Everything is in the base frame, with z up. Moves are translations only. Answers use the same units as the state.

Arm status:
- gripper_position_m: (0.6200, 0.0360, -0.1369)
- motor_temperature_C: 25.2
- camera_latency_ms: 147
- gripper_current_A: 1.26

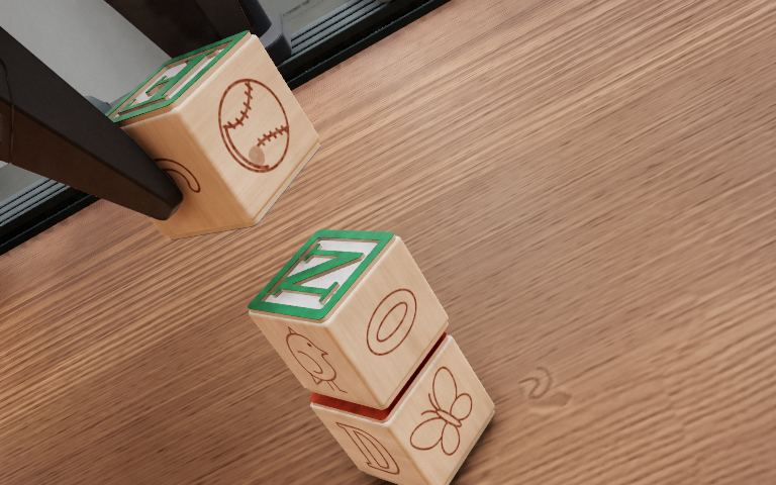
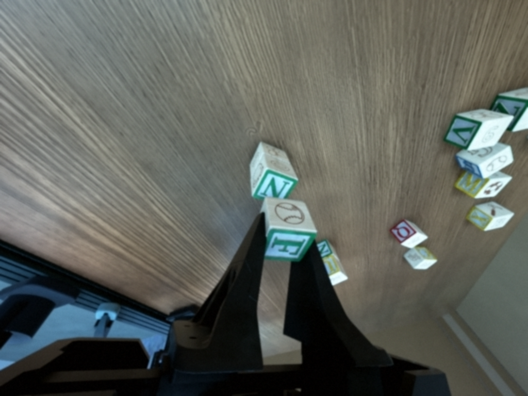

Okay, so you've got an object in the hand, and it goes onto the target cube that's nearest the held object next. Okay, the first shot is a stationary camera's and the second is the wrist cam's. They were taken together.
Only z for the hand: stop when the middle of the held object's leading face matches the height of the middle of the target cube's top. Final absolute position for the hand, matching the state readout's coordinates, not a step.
(0.6200, 0.0360, -0.1618)
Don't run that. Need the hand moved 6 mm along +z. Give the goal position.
(0.6200, 0.0360, -0.1309)
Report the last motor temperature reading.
25.2 C
